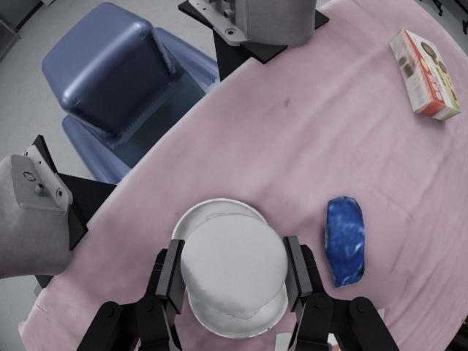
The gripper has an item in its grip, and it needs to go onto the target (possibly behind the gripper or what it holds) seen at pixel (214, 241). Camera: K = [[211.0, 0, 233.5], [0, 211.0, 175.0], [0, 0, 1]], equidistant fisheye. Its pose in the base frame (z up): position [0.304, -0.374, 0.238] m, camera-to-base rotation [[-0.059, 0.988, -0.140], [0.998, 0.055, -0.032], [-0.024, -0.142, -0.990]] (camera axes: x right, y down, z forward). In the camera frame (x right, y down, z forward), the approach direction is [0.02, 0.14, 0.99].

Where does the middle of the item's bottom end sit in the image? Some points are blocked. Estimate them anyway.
[234, 258]
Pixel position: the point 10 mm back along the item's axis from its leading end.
[234, 263]
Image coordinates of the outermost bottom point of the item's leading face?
[234, 300]
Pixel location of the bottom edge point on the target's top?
[214, 265]
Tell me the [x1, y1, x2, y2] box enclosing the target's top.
[190, 216, 239, 265]
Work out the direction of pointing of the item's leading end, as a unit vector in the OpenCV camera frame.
[0.02, 0.14, 0.99]
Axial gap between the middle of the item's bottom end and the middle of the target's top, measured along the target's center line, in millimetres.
Can't tell exactly from nearly end-on: about 62 to 82 mm. A side view would settle it.
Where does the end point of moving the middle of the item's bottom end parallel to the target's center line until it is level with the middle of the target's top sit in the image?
[236, 240]
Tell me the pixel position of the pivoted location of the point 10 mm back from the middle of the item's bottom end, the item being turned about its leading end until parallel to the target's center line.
[234, 263]
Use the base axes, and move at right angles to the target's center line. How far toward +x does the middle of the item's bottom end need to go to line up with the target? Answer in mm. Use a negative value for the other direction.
1.6
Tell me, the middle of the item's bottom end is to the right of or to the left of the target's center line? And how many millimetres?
19.2 mm right
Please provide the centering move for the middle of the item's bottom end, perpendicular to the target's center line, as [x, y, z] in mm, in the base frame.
[1.6, -19.1, 0.0]
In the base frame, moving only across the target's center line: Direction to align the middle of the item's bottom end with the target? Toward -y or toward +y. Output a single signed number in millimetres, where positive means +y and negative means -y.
-19.1
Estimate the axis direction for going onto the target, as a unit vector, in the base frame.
[0.00, 0.00, -1.00]
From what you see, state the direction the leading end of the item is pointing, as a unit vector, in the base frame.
[-0.01, -0.01, -1.00]
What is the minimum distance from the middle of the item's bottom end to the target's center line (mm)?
19.2
